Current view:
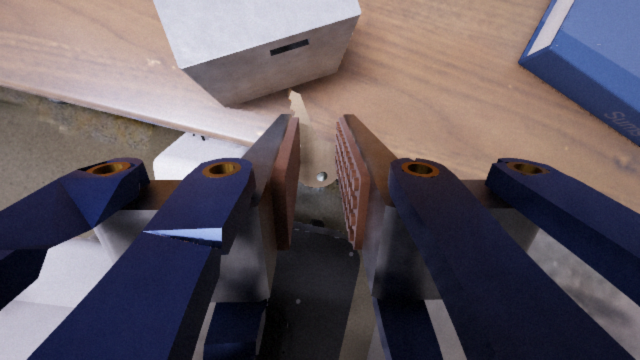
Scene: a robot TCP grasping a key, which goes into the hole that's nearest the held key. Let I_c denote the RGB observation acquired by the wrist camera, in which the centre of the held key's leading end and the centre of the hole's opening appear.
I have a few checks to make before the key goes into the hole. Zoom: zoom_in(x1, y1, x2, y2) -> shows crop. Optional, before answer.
zoom_in(160, 0, 390, 230)
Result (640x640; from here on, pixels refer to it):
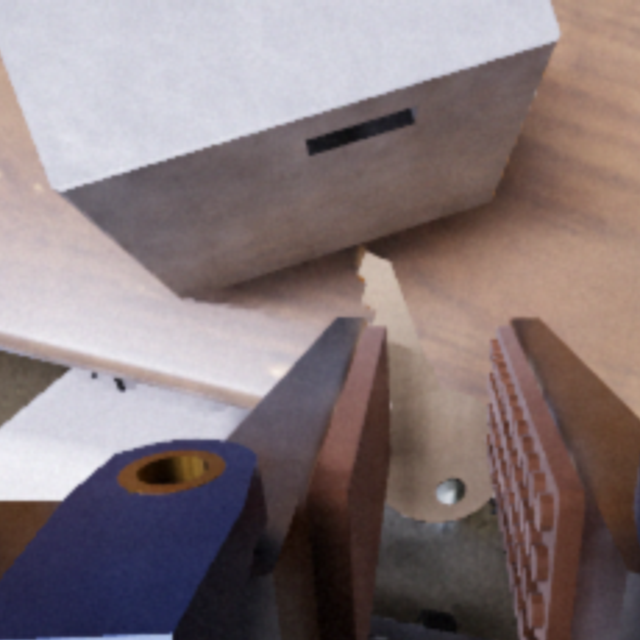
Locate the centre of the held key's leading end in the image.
(367, 253)
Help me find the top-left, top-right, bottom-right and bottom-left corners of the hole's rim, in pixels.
(305, 140), (417, 106), (415, 123), (308, 156)
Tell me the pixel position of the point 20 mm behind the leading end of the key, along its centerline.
(407, 367)
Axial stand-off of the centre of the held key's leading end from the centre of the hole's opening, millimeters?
18 mm
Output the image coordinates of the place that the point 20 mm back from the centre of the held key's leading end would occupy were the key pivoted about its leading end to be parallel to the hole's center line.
(409, 371)
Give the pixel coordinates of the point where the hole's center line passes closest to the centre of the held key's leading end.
(400, 242)
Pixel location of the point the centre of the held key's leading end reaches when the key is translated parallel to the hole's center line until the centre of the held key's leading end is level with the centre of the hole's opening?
(329, 143)
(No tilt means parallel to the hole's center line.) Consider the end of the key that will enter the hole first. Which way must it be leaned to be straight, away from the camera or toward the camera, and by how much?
Toward the camera, 10°
